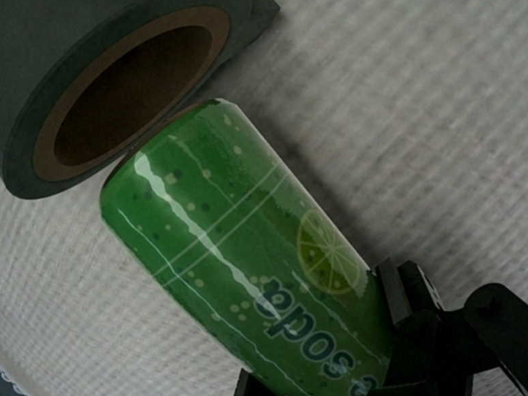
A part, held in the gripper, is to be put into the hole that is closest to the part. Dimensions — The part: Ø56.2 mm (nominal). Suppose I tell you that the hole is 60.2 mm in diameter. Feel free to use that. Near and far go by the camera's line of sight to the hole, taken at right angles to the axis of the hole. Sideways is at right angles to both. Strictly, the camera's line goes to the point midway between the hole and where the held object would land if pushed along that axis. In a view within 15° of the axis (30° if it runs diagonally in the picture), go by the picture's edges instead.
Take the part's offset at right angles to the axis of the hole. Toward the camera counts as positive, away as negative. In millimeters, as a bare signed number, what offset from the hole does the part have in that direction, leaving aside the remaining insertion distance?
-7

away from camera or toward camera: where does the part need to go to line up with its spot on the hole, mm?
toward camera, 7 mm

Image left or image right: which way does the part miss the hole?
Image left

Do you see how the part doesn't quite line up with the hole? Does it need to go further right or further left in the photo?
It needs to go further right.

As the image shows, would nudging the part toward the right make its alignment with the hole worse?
No
